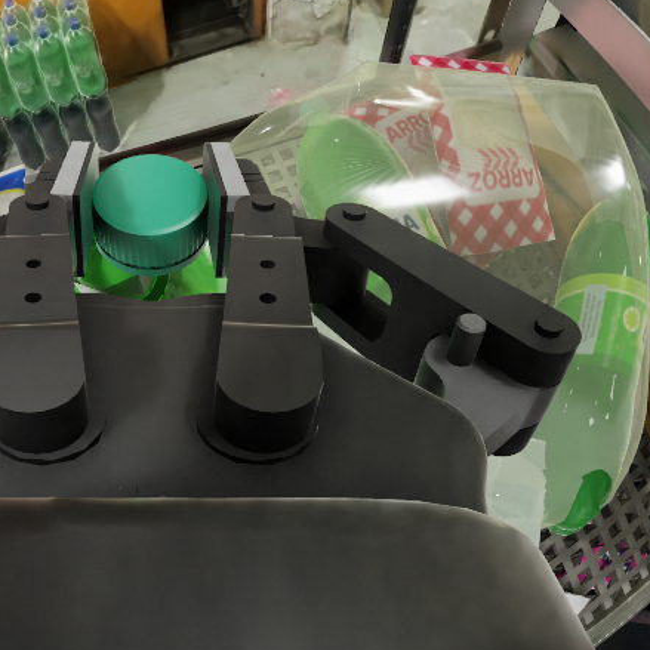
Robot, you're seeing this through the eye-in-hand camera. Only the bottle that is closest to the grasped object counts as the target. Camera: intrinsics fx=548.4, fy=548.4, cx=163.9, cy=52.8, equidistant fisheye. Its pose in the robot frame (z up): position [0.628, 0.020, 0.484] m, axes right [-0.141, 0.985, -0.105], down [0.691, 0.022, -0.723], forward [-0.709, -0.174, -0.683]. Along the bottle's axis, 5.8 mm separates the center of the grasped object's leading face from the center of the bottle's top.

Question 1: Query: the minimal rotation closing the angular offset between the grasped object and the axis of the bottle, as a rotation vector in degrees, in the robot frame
[3, 13, 0]
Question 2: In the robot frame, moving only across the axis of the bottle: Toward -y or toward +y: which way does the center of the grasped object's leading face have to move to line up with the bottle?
-y
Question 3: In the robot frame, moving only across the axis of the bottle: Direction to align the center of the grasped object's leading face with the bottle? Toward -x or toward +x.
+x
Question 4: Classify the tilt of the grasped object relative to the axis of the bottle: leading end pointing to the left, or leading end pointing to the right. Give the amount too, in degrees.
left, 9°
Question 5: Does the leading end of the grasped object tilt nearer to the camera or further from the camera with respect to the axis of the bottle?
nearer
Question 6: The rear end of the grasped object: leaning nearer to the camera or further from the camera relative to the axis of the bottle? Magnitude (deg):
further, 10°
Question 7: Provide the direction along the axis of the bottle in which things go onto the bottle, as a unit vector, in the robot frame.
[0.00, 0.00, -1.00]
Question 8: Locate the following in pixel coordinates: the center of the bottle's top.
(106, 251)
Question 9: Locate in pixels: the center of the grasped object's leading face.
(151, 231)
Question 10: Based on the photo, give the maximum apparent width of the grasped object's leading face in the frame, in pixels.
113 px
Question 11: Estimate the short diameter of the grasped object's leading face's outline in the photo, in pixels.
84 px
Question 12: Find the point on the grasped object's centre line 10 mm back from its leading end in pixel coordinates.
(150, 206)
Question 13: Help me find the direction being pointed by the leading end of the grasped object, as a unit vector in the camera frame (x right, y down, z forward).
[0.01, 0.86, 0.51]
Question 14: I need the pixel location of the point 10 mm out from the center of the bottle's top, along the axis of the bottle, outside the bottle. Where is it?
(99, 235)
